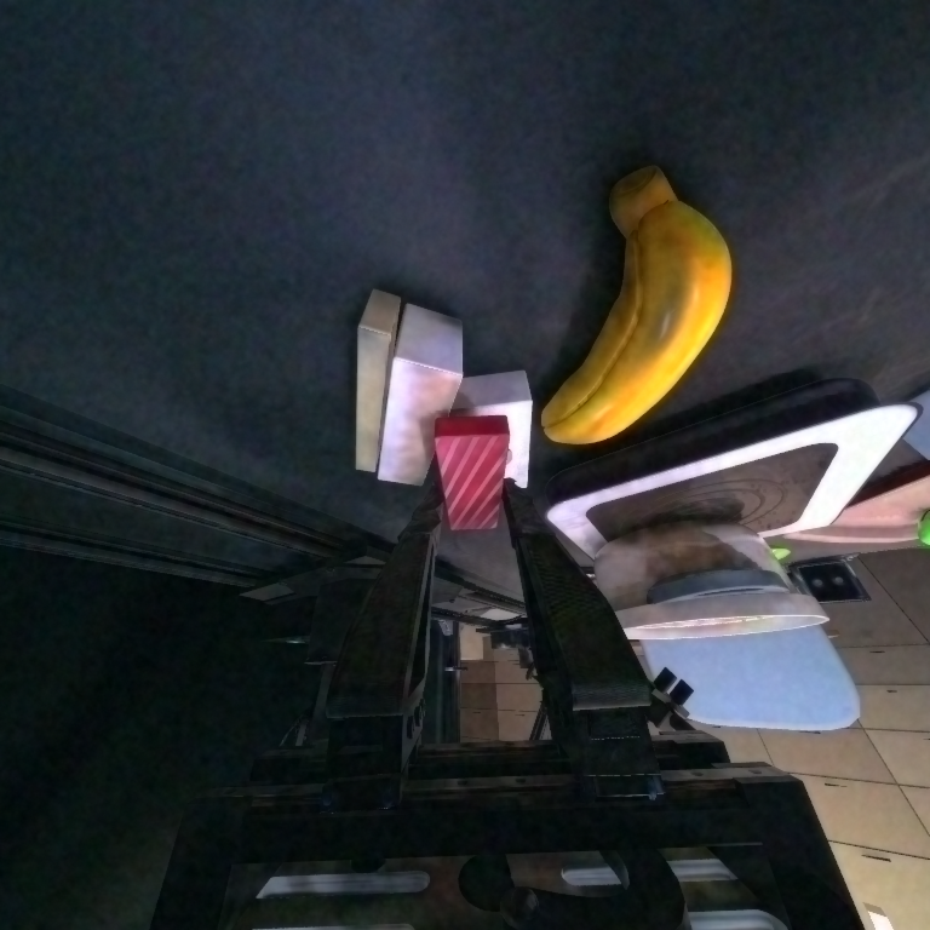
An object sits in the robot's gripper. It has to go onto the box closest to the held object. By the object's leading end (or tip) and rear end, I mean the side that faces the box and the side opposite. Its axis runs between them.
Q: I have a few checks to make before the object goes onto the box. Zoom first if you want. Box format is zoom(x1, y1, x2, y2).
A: zoom(410, 380, 560, 530)
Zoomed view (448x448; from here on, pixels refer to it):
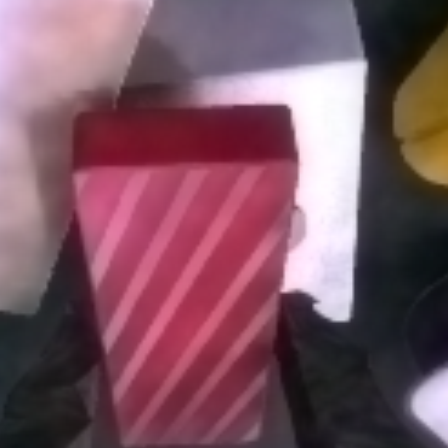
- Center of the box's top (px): [251, 232]
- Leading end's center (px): [185, 286]
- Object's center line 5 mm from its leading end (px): [186, 315]
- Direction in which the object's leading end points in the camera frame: [-0.03, -0.81, 0.58]
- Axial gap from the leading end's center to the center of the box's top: 17.6 mm
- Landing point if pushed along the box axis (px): [182, 196]

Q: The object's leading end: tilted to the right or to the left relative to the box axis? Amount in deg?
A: 1° left

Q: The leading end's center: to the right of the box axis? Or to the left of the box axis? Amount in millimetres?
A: 10.9 mm left

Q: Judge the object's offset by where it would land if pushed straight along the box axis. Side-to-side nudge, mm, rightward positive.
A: 10.9 mm

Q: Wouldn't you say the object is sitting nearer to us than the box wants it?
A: Yes

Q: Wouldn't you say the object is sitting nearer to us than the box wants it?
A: Yes
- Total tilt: 1°
